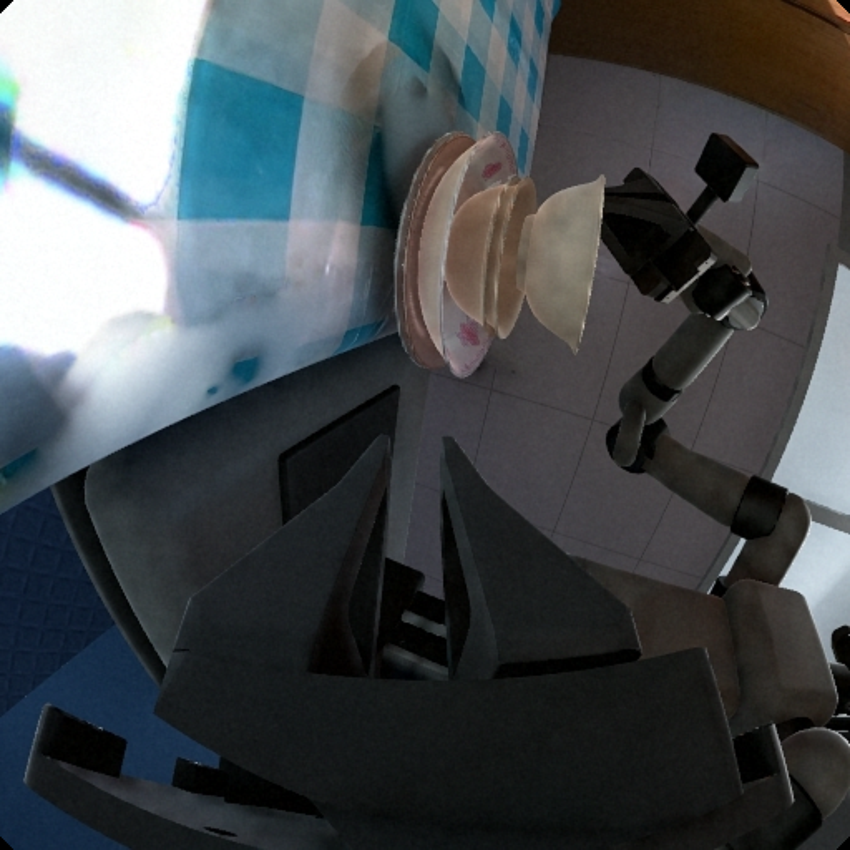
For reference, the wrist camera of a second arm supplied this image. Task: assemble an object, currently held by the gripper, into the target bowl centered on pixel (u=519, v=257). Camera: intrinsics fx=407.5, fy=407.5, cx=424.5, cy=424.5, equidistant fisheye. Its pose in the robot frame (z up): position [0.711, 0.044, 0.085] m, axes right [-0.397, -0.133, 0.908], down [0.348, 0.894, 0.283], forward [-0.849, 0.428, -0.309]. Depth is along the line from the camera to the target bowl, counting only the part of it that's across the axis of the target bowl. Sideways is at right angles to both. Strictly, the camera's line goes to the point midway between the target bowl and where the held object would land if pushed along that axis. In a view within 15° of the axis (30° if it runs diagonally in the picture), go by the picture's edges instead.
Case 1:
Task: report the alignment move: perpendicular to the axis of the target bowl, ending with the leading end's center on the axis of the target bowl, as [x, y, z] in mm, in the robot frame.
[-21.5, 3.7, 0.0]

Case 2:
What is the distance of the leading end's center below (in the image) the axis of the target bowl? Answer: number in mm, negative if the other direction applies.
-4

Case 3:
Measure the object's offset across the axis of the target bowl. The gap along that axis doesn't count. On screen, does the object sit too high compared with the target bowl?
Yes

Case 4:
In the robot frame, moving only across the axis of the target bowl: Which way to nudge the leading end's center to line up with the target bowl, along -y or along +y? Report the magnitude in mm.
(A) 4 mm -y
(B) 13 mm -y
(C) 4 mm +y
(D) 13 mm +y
C

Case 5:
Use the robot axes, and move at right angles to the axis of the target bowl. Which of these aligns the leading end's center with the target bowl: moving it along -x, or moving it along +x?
-x

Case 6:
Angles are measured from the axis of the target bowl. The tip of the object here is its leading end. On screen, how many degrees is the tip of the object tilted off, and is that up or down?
2.2°, down

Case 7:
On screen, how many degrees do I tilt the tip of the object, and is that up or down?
2.2°, up

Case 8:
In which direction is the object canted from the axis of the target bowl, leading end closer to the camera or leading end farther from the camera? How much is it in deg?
Closer, 2.6 deg

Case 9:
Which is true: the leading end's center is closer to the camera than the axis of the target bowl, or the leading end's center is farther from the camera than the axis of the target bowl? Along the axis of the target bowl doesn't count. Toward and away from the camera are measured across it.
Closer

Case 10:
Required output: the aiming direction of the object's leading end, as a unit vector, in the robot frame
[0.05, 0.04, -1.00]

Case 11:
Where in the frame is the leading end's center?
(523, 252)

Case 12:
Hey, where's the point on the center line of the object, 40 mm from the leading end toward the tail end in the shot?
(586, 264)

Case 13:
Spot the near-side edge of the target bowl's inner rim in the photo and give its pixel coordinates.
(501, 254)

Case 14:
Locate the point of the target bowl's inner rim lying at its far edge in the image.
(531, 259)

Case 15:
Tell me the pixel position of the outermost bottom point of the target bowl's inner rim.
(505, 331)

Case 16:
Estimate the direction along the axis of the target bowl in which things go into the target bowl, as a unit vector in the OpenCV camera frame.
[-0.91, -0.28, 0.31]

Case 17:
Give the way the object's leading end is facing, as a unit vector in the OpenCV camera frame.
[-0.93, -0.23, 0.29]

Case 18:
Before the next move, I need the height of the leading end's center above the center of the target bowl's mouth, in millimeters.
6 mm

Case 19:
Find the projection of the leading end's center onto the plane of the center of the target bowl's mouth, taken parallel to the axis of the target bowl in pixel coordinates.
(514, 250)

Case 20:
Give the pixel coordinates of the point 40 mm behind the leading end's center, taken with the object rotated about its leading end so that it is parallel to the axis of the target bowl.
(585, 266)
